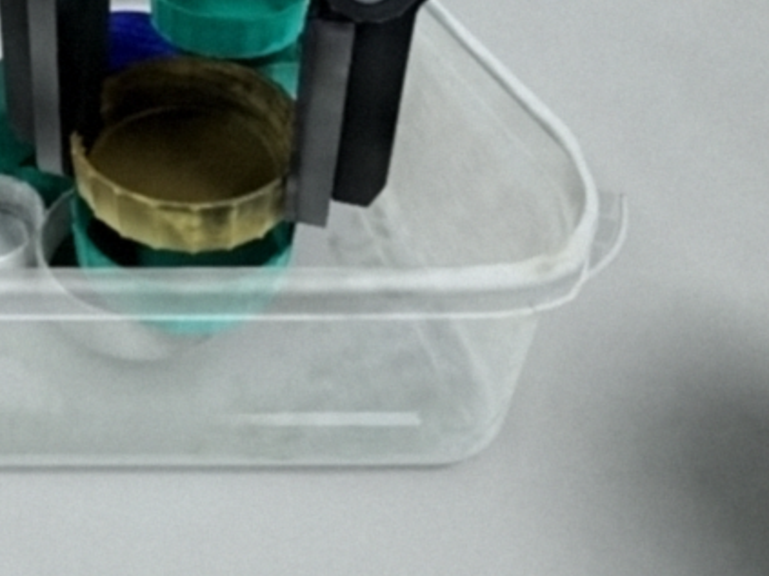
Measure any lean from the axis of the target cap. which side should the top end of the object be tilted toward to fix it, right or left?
right
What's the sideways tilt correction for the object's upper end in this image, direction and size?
Right, 2°
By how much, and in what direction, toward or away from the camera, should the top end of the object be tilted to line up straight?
5° away from the camera
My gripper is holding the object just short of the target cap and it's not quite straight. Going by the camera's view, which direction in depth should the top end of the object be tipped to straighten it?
Away from the camera
